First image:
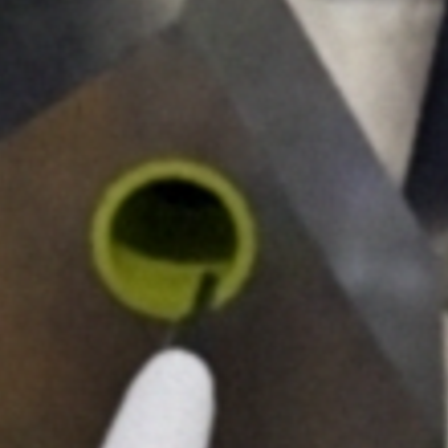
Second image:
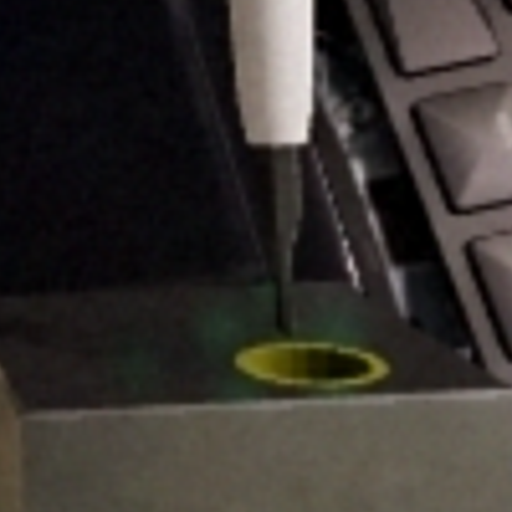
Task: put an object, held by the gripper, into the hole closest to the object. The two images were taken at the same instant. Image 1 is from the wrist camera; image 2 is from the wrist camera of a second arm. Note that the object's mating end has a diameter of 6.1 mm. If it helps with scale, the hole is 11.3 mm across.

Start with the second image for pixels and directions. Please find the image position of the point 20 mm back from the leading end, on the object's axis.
(276, 132)

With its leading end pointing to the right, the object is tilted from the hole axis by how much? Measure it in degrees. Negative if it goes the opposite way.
1

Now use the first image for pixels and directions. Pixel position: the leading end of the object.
(212, 271)

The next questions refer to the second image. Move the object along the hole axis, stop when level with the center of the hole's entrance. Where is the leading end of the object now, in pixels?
(286, 372)

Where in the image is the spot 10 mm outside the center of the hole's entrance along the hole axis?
(308, 260)

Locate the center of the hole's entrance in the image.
(310, 363)

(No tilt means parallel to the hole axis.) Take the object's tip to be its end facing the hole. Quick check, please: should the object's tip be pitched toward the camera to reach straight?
No

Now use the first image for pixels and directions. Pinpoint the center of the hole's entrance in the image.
(173, 241)

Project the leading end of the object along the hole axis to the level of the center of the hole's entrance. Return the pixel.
(214, 258)

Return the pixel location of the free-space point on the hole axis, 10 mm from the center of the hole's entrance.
(162, 291)

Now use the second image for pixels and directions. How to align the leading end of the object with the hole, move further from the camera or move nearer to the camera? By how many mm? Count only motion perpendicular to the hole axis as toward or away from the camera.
3 mm further

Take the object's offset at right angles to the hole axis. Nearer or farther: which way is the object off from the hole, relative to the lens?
Nearer

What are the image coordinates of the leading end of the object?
(286, 344)

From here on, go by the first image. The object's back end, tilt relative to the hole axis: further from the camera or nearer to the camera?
further
